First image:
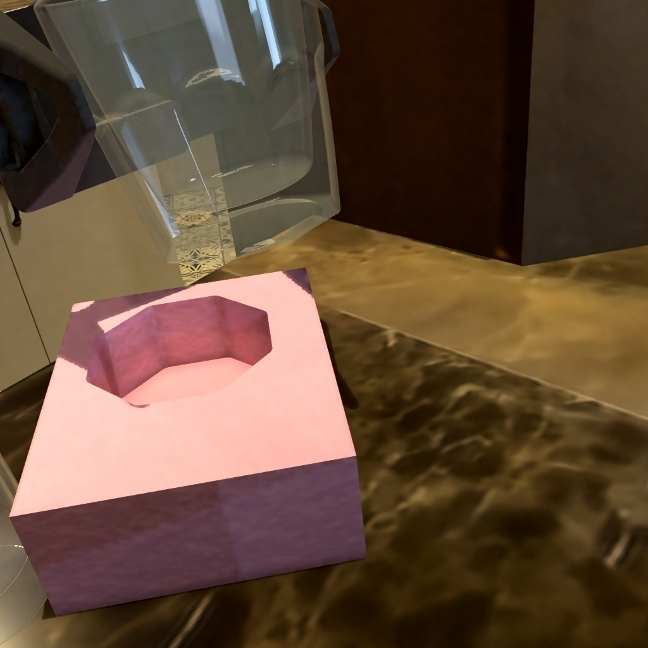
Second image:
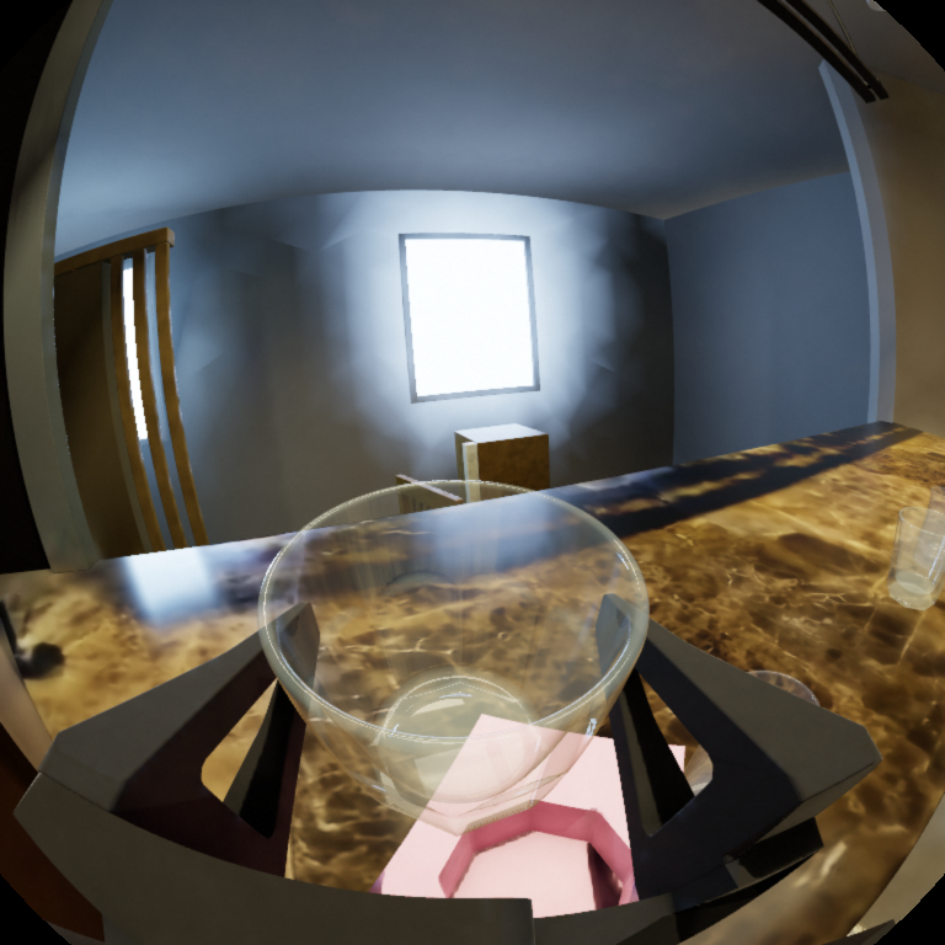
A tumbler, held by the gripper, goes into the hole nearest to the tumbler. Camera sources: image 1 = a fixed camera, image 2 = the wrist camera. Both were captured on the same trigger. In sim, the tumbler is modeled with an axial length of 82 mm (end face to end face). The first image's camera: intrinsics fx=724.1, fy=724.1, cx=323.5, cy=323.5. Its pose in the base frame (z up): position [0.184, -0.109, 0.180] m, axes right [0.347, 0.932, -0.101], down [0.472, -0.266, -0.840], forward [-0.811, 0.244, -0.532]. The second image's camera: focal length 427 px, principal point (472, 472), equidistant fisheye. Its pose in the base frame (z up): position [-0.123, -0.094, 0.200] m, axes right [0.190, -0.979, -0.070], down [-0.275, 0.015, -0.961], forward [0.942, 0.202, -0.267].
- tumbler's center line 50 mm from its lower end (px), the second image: (455, 664)
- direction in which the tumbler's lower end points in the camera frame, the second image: [-0.01, 0.90, 0.44]

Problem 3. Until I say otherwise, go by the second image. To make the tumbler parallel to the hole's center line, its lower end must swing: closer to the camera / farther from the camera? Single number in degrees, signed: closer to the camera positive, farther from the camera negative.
11

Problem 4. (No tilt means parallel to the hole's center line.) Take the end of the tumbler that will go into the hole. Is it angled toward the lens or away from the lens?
Away from the lens
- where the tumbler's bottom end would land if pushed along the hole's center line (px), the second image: (469, 818)
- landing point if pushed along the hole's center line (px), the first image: (273, 353)
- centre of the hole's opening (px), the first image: (180, 344)

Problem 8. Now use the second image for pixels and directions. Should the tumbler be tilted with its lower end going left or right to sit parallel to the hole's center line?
right

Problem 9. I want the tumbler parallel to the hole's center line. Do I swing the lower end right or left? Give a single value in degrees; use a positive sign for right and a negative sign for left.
4

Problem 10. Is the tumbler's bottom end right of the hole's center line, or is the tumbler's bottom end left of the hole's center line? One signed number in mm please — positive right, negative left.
-25.7

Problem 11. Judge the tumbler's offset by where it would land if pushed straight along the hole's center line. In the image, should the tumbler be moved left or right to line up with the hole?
Right
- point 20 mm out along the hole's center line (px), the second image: (542, 856)
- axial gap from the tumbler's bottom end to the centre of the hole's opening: 50.7 mm
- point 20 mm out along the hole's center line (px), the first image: (169, 300)
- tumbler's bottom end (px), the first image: (253, 229)
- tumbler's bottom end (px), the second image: (458, 751)

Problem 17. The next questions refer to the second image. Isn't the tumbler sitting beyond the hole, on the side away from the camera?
Yes

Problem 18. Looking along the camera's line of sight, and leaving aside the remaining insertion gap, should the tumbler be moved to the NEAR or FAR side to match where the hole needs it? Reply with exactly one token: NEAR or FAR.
NEAR
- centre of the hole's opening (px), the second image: (539, 875)

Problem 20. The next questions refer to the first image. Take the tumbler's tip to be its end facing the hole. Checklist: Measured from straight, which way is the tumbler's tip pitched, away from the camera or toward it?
The tip is pitched 9° toward the camera.

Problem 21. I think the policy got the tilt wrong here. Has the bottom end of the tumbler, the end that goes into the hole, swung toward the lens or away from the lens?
toward
